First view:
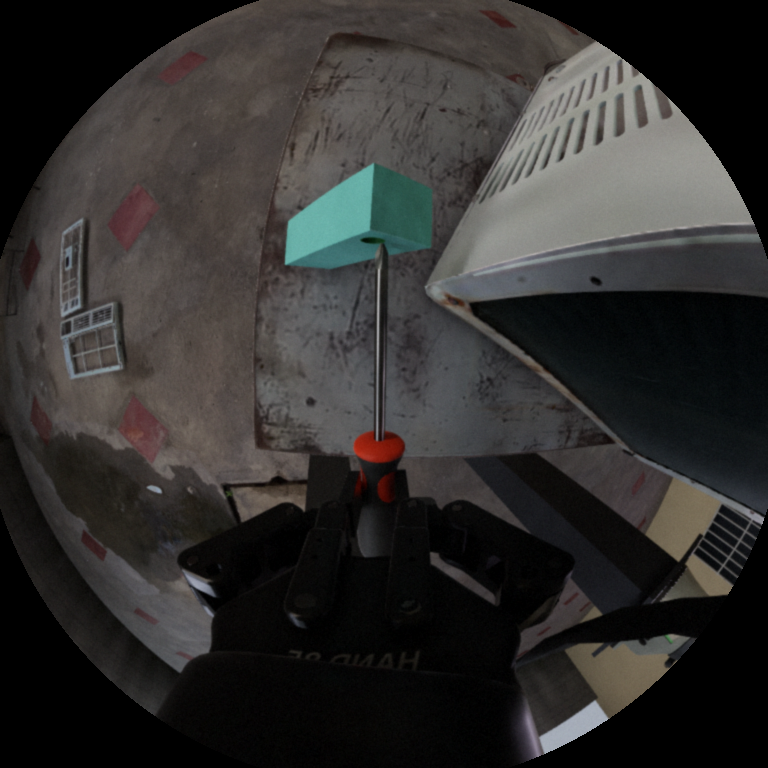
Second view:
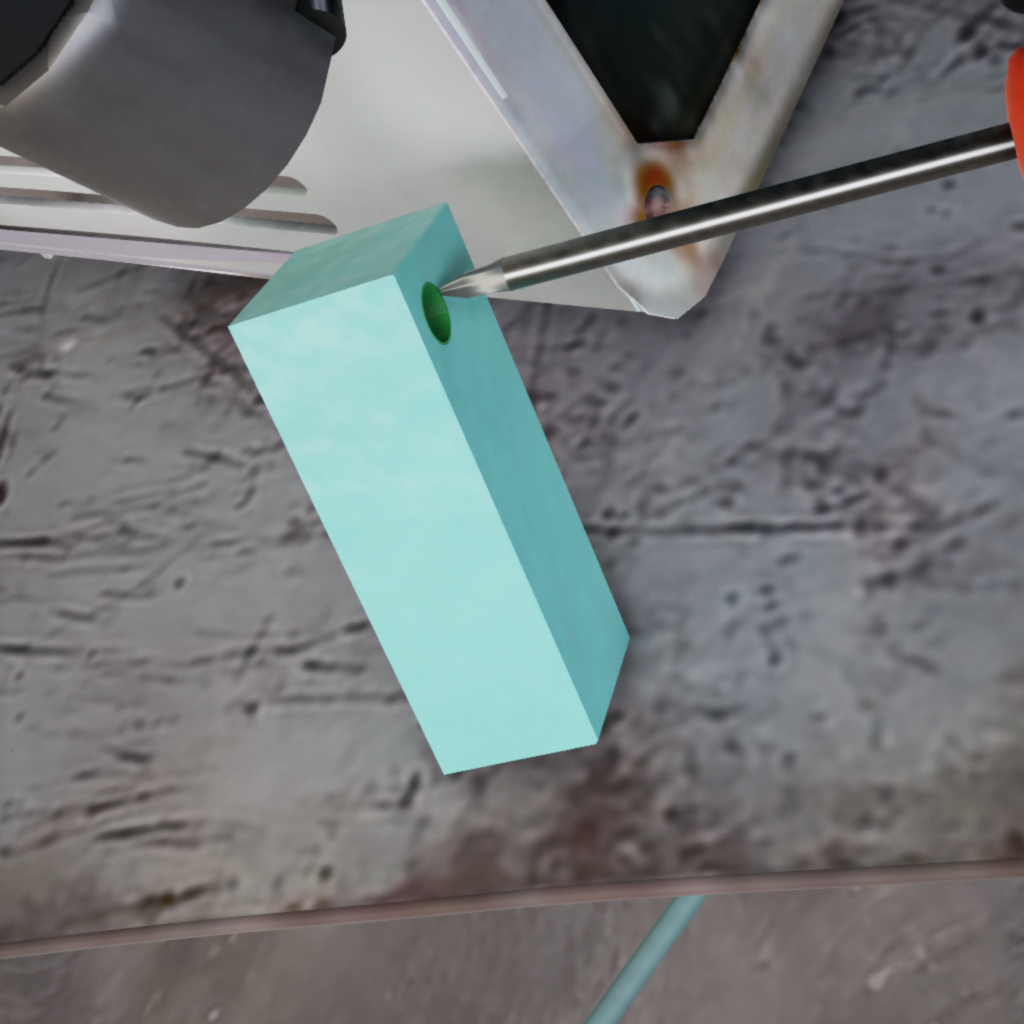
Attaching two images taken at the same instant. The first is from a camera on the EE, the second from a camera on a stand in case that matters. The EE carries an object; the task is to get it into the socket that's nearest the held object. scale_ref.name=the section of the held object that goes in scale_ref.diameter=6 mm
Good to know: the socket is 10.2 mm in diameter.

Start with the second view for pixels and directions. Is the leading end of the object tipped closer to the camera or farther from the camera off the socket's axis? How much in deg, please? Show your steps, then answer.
Leading end at [442, 291]
50 mm back along its center line: [725, 216]
If it were straight, that would be at [717, 206]
The difference has a component of 7.2 px farther from the camera
At about 1.36 px/mm, that's 7.2 / 1.36 = 5.3 mm
Its tail end leans asin(5.3 / 50) = 6° that way, so its leading end points closer to the camera
Answer: closer, 6°
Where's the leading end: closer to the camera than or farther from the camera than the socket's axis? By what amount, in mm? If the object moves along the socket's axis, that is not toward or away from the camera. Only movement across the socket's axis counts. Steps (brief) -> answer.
The second view: leading end at [442, 291], socket at [436, 313]
The first view: leading end at [382, 243], socket at [372, 240]
Let g be the gap along the axis, d the offset away from the second view's camera, and s the offset downward in the second view
s ≈ -3.3 mm
In the second view it looks 2.0 mm out along the axis: 0.93 g + 0.37 d = 2.0
In the first view it looks 4.2 mm across the axis (right is positive): 0.6 d - 0.8 s = 4.2
Solving: g = 1.1 mm, d = 2.6 mm
Answer: farther, 2.6 mm
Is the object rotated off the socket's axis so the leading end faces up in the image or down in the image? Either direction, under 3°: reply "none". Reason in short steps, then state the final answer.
Leading end at [442, 291]
50 mm back along its center line: [725, 216]
If it were straight, that would be at [717, 206]
The difference has a component of 11.7 px down in the image
At about 6.18 px/mm, that's 11.7 / 6.18 = 1.9 mm
Its tail end leans asin(1.9 / 50) = 2° that way, so its leading end points up in the image
Answer: none
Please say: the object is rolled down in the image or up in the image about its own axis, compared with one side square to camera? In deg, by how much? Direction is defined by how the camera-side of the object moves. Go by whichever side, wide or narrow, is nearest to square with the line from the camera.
down, 5°
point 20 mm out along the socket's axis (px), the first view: [370, 284]
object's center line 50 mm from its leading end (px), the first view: [380, 351]
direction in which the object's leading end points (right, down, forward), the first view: [0.02, -0.94, -0.35]
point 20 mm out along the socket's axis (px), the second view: [543, 280]
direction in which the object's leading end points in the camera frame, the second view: [-0.94, 0.22, 0.26]
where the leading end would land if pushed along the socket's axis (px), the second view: [436, 293]
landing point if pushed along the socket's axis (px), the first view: [382, 241]
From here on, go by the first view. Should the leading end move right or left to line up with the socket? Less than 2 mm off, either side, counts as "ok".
left
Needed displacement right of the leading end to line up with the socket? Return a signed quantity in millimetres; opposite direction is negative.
-4.2
